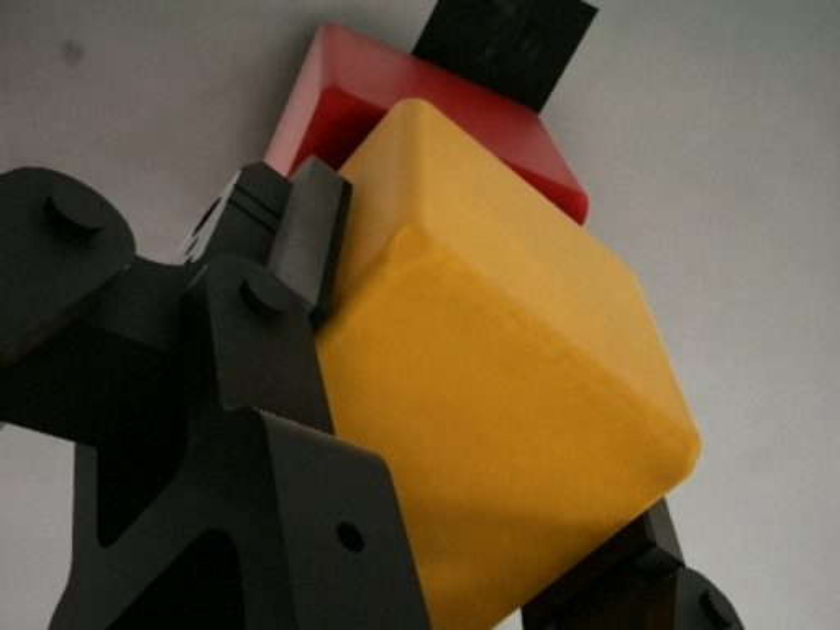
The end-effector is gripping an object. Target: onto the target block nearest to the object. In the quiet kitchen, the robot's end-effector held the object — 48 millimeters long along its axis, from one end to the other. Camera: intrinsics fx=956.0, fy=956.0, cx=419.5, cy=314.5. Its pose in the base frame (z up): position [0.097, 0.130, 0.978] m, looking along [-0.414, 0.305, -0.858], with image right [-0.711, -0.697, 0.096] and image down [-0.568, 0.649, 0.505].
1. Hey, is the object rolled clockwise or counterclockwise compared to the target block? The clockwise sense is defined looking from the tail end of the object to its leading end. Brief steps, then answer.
Across its leading end, its midline runs from (312, 199) to (534, 363)
Matched to the target block, that would run from (293, 229) to (556, 338)
So it's rolled about 15° clockwise
Final answer: Clockwise
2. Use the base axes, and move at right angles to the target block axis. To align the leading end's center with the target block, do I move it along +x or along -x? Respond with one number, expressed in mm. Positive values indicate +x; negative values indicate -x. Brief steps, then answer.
Move right ≈ -3.5 mm, along [-0.59, -0.81, 0.00]
Move farther from the camera ≈ -0.6 mm, along [-0.81, 0.59, 0.00]
x: -3.5 × -0.59 + -0.6 × -0.81 = 2.6 mm
Final answer: 2.6
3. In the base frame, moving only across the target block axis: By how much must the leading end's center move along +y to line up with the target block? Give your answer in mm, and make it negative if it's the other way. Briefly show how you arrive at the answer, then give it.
Move right ≈ -3.5 mm, along [-0.59, -0.81, 0.00]
Move farther from the camera ≈ -0.6 mm, along [-0.81, 0.59, 0.00]
y: -3.5 × -0.81 + -0.6 × 0.59 = 2.5 mm
Final answer: 2.5
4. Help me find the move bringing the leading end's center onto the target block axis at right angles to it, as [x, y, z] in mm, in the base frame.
[2.5, 2.5, 0.0]
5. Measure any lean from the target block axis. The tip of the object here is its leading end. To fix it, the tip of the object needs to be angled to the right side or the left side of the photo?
It needs to be angled to the left side.
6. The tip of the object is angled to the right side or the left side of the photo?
It is angled to the right side.
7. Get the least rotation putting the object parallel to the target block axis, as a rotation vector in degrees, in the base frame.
[4, -3, 0]
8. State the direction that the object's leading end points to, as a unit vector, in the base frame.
[-0.06, -0.08, -1.00]
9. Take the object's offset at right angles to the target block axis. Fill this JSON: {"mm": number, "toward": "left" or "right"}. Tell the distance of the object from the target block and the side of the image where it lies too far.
{"mm": 3.5, "toward": "right"}
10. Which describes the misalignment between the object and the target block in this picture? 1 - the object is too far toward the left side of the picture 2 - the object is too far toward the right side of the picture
2
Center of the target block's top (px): (405, 274)
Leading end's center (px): (429, 285)
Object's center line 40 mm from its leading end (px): (432, 441)
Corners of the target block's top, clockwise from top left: (327, 90), (598, 206), (468, 422), (219, 340)
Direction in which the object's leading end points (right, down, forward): [0.00, -0.52, 0.85]
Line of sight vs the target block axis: 28°
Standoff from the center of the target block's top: 4.2 mm
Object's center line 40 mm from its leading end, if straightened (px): (462, 437)
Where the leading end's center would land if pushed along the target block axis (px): (426, 273)
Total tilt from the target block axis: 5°
